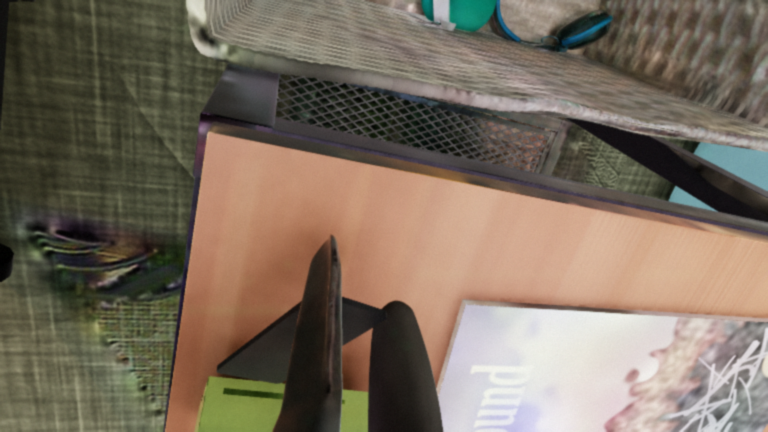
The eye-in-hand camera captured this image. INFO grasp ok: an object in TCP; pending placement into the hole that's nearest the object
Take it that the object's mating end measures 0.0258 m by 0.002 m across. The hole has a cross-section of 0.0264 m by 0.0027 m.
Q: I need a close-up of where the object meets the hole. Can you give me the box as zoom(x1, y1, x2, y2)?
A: zoom(120, 152, 400, 432)
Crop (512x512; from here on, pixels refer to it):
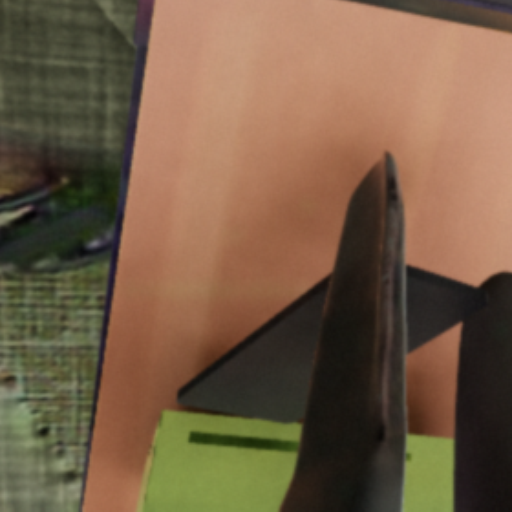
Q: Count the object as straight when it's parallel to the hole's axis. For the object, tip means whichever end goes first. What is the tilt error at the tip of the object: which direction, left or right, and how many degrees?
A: Left, 17°
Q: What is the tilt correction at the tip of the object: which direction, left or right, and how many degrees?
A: Right, 17°
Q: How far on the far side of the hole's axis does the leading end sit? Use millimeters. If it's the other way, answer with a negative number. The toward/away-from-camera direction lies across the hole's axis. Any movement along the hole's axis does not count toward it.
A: -9
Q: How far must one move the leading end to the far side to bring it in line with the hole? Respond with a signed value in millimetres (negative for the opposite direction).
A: 9
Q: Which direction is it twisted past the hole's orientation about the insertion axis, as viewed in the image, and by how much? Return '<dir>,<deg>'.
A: counterclockwise,2
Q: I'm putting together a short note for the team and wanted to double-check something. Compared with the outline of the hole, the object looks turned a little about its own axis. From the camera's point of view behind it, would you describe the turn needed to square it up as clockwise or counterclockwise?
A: Clockwise
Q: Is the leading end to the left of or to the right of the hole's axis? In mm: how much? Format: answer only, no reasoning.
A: left, 5 mm
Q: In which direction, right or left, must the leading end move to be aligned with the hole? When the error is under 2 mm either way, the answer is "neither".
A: right
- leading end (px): (234, 409)
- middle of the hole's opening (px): (246, 442)
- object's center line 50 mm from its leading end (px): (370, 317)
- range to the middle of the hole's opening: 23.0 cm
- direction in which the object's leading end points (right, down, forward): [-0.63, 0.51, 0.59]
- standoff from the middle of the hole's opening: 36 mm
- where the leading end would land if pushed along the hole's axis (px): (208, 469)
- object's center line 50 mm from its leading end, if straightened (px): (286, 292)
